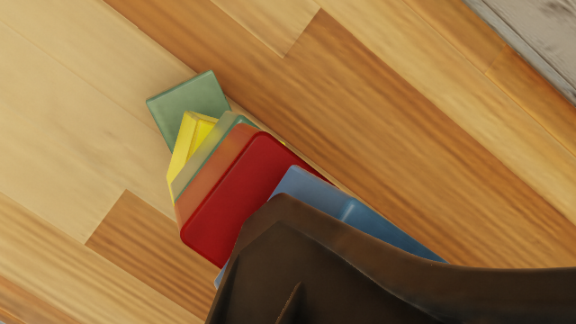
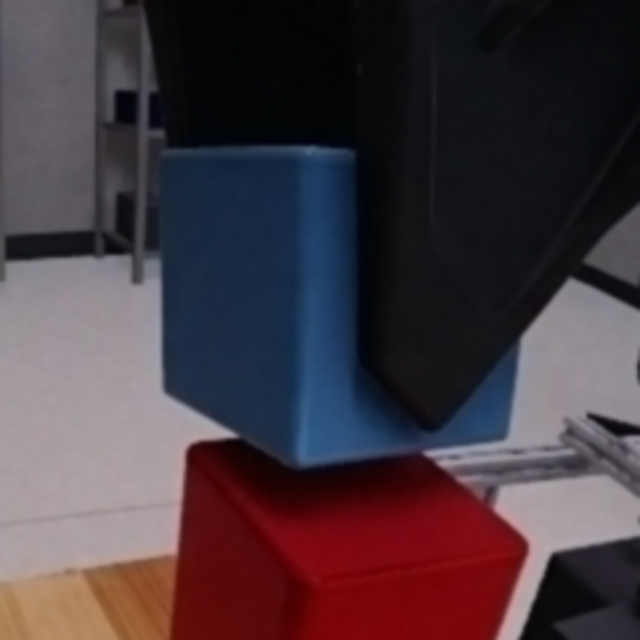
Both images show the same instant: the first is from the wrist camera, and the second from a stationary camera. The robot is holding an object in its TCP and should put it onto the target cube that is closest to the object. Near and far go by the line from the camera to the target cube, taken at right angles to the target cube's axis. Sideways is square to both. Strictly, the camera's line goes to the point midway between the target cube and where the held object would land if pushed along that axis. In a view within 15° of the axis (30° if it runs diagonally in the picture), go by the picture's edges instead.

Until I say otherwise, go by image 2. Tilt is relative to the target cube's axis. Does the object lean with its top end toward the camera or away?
away
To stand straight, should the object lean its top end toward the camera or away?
toward
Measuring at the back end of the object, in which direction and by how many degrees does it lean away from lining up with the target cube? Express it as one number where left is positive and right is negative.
+5°
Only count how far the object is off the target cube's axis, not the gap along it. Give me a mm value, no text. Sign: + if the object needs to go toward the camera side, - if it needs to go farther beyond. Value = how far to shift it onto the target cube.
8
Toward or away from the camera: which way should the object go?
Toward the camera
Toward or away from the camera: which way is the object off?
Away from the camera
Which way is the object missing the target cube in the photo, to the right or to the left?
It's missing it to the left.
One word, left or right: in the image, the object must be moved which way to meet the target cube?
right
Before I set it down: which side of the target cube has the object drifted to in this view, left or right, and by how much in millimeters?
Left, 4 millimeters
